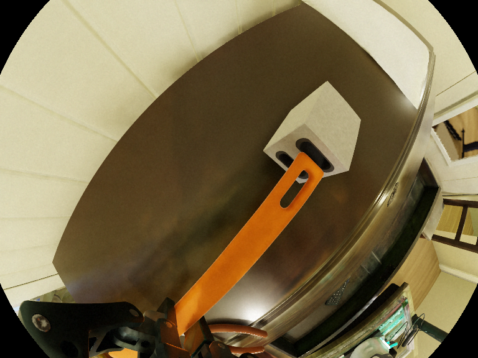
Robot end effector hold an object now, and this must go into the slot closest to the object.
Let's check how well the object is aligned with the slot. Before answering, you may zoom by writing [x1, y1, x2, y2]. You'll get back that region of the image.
[230, 80, 400, 250]
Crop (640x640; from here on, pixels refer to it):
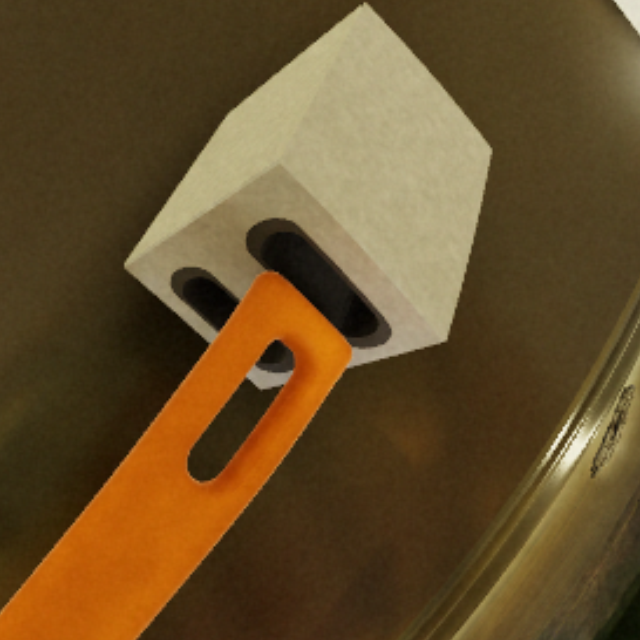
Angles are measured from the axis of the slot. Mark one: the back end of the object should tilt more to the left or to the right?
right
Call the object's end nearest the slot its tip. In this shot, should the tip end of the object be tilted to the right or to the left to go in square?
It should be tilted to the left.
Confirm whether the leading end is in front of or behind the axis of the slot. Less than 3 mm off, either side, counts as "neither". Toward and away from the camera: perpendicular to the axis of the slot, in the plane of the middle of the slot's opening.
neither
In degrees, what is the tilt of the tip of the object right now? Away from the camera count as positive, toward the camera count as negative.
-15.4°
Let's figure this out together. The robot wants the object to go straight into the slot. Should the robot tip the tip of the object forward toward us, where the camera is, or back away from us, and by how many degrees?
Back away from us, 15.4 degrees.
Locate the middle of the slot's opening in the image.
(320, 287)
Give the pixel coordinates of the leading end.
(313, 308)
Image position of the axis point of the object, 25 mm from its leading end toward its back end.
(225, 434)
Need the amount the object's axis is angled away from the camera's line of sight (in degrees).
68.6°
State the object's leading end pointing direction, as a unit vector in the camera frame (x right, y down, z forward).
[0.61, -0.79, 0.05]
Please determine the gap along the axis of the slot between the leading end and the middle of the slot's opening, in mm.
4.3 mm
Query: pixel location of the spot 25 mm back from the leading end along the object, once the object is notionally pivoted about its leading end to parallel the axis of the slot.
(251, 435)
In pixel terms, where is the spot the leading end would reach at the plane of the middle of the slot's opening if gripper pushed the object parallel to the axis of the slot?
(322, 289)
